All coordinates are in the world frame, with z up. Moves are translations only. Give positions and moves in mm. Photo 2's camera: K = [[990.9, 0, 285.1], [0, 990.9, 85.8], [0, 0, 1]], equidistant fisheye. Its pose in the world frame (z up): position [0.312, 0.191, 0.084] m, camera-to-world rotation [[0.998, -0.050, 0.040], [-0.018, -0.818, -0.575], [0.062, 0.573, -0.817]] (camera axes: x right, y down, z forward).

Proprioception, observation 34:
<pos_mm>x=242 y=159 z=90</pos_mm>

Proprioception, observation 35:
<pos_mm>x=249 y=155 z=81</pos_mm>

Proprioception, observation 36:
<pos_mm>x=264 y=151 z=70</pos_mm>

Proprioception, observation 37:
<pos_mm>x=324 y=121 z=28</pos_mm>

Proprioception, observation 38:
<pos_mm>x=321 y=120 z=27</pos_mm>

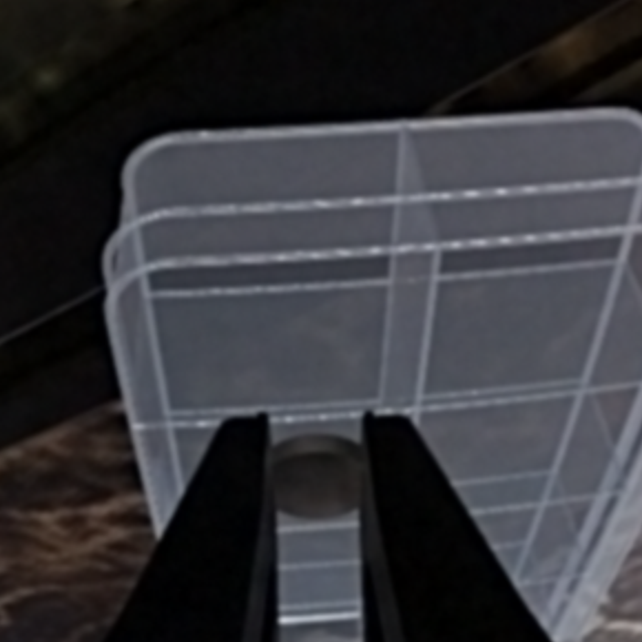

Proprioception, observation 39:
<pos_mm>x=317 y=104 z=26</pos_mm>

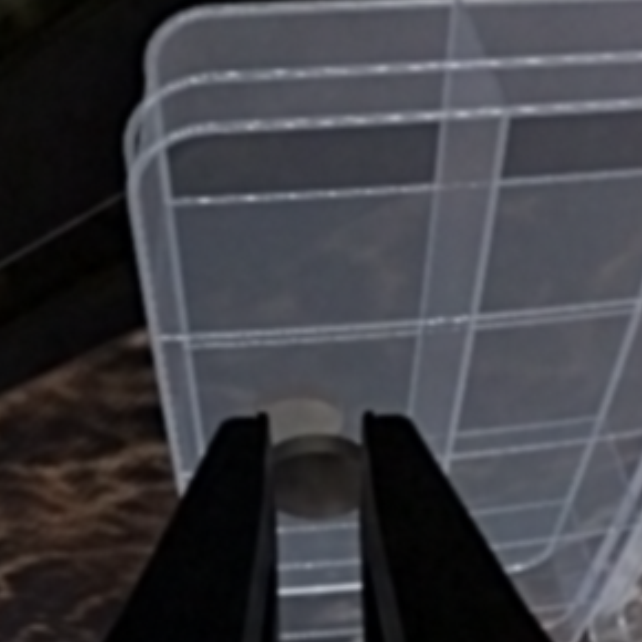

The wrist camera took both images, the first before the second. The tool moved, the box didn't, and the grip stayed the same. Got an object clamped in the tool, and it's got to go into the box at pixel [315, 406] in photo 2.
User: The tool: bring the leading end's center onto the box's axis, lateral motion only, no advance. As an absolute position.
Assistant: x=317 y=108 z=26
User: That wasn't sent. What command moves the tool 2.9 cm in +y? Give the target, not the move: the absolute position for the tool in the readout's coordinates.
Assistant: x=317 y=133 z=26
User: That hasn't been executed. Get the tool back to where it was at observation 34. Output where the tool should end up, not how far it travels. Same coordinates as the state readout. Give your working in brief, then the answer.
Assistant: Now at x=317 y=104 z=26
Move by x=-75 y=55 z=64
x: 317 - 75 = 242
y: 104 + 55 = 159
z: 26 + 64 = 90
Final answer: x=242 y=159 z=90
